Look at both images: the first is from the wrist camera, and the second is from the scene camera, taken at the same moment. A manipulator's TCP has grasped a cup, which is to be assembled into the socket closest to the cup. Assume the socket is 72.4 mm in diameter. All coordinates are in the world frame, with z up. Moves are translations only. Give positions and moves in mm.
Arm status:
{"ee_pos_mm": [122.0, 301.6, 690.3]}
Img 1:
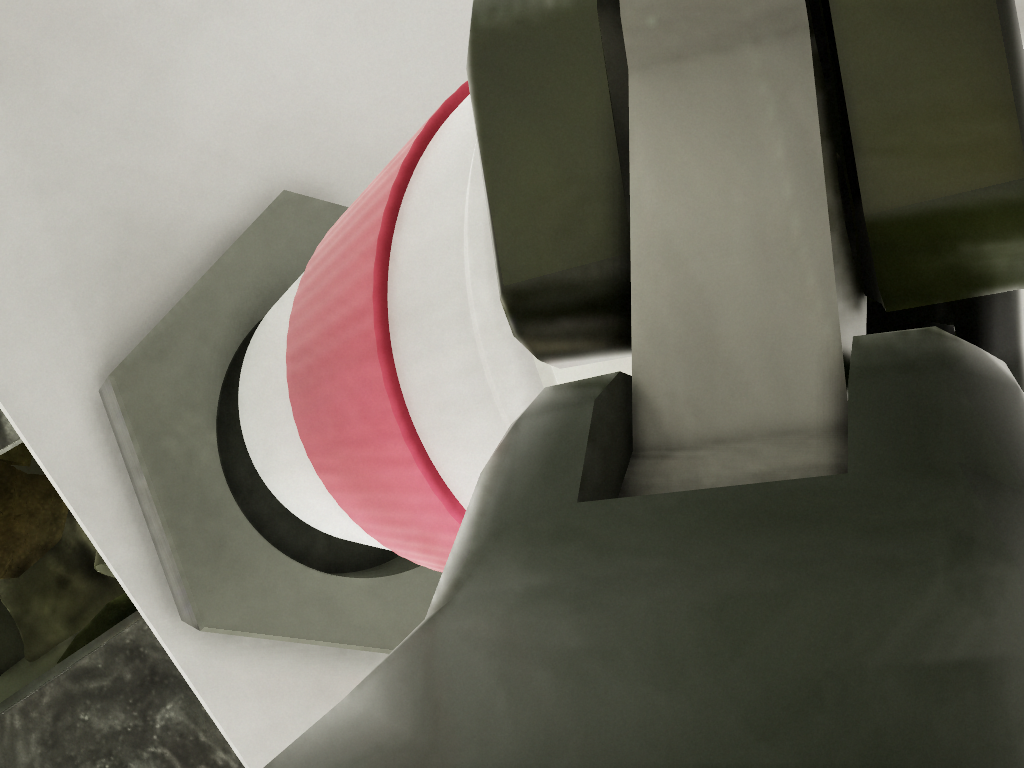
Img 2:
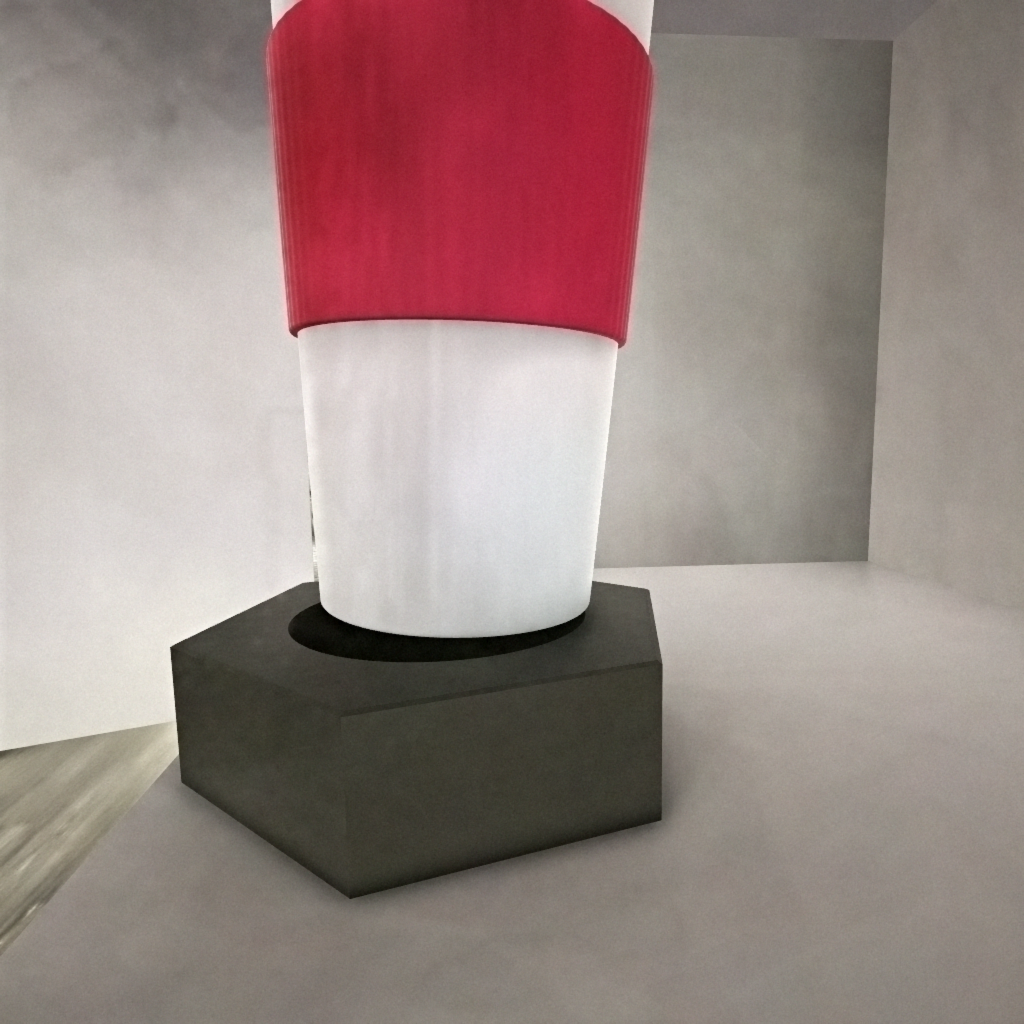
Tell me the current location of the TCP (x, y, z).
[122.0, 301.6, 690.3]

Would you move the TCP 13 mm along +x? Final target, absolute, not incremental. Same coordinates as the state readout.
[135.0, 301.6, 690.3]
